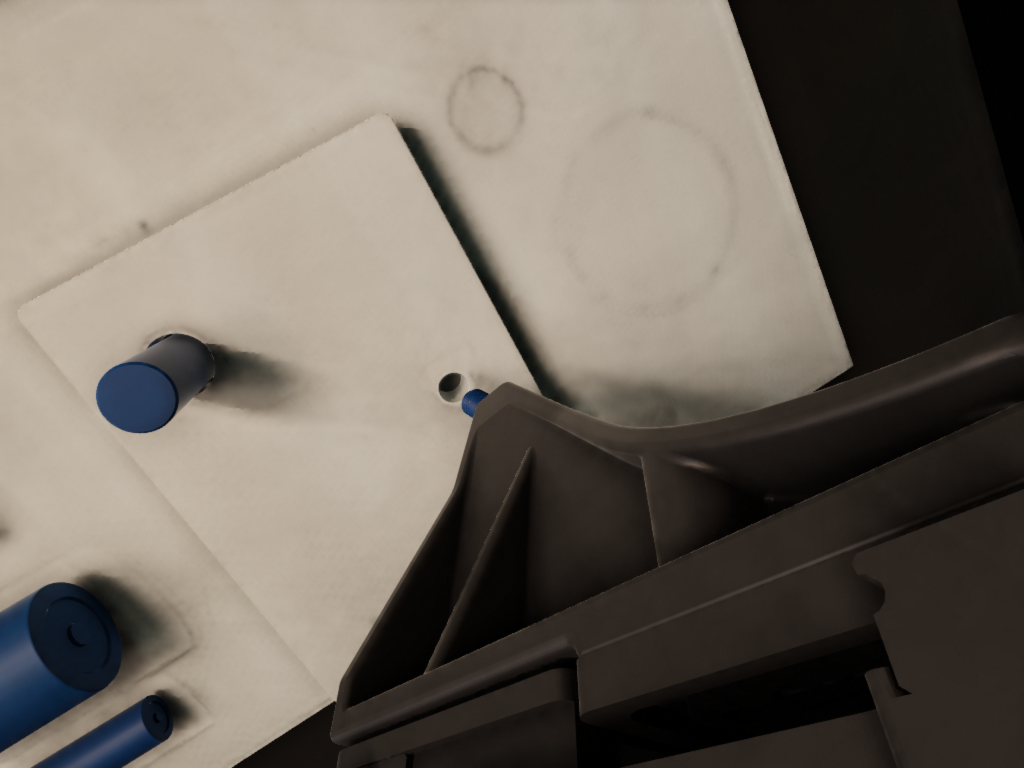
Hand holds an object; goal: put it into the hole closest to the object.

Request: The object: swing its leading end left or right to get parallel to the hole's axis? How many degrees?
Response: Hard to tell from this view: somewhere between 8° right and 39° right. A closer look or another angle would help.
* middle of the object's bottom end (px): (474, 402)
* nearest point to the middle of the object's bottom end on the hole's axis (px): (461, 398)
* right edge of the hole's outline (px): (468, 387)

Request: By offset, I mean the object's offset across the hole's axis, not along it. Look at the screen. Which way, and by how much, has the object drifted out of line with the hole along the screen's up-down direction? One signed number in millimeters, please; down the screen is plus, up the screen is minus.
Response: +1 mm

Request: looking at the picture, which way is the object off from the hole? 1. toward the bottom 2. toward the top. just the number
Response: 1
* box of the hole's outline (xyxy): [439, 373, 468, 402]
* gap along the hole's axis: 13 mm
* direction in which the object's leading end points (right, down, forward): [-0.45, -0.20, 0.87]
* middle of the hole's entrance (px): (454, 387)
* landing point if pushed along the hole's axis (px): (465, 391)

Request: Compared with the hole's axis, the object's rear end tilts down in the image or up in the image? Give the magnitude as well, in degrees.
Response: Can't tell exactly from this view: somewhere between 14° up and 17° down. A closer look or another angle would help.
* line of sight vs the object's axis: 27°
